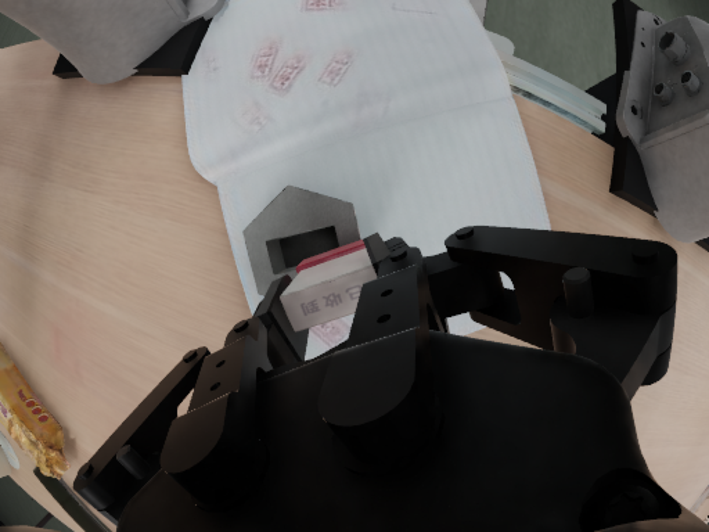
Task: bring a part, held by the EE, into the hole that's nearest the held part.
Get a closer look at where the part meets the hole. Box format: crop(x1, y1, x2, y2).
crop(220, 160, 450, 390)
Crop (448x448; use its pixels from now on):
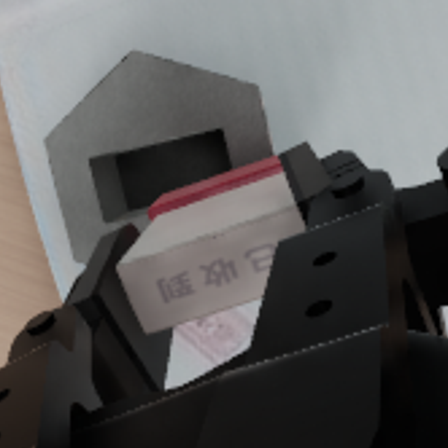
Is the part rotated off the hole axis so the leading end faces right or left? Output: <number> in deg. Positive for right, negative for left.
-1
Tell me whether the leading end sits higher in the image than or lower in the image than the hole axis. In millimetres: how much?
lower, 7.8 mm
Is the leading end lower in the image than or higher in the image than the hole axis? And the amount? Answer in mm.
lower, 7.8 mm
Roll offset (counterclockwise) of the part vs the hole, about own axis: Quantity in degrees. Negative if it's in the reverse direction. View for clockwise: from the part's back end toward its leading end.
+6
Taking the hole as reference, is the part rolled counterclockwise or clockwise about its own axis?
counterclockwise
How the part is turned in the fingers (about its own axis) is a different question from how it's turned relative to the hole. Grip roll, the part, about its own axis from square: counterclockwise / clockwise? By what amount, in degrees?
clockwise, 6°
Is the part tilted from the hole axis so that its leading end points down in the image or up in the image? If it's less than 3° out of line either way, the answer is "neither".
up
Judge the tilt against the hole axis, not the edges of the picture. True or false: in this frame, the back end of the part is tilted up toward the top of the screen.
False
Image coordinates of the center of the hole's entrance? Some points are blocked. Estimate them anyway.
(161,175)
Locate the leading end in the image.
(236,204)
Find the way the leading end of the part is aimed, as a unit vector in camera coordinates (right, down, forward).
[0.01, -0.19, 0.98]
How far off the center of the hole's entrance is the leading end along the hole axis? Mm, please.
Can't tell exactly from nearly end-on: probably 0 to 9 mm. A side view would help.
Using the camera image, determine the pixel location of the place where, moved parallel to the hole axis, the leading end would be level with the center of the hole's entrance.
(236,203)
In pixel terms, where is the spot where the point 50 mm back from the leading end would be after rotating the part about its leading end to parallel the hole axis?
(218,233)
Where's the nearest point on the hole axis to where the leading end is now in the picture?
(160,175)
